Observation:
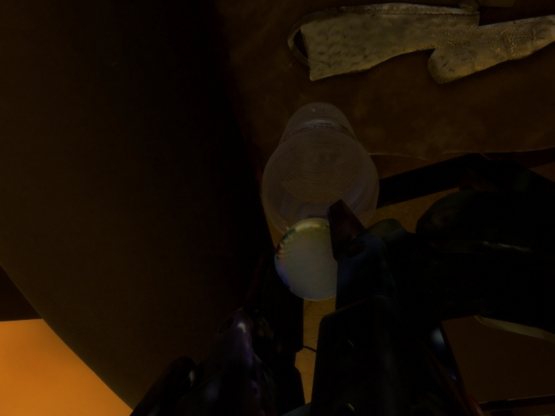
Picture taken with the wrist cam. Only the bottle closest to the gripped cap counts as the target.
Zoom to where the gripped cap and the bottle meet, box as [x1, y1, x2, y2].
[260, 180, 380, 300]
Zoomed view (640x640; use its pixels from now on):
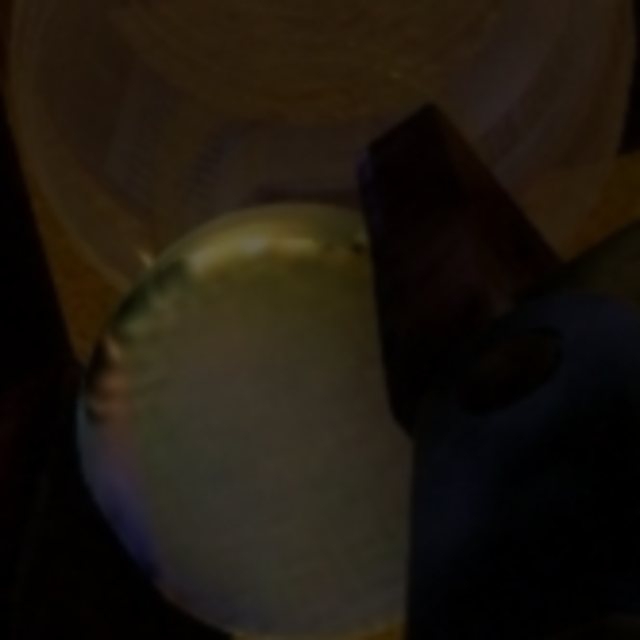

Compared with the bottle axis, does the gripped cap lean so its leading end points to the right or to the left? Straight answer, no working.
Right

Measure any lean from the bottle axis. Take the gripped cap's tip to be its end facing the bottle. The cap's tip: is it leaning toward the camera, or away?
away

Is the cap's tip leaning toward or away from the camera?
It's leaning away from the camera.

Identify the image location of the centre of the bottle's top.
x=322, y=285

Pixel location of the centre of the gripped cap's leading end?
x=302, y=400

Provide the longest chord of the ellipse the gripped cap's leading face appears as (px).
411

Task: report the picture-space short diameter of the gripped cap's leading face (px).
381

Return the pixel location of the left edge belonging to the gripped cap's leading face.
x=107, y=392

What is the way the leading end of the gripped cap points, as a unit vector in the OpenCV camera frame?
[0.26, -0.15, 0.95]

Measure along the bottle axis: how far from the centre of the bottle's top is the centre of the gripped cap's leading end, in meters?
0.0152 m

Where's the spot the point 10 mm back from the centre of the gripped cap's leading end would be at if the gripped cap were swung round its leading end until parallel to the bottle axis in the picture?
x=303, y=489

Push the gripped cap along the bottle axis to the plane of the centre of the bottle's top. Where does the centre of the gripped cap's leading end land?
x=301, y=289

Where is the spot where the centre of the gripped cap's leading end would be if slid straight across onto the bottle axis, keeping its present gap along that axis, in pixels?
x=325, y=396
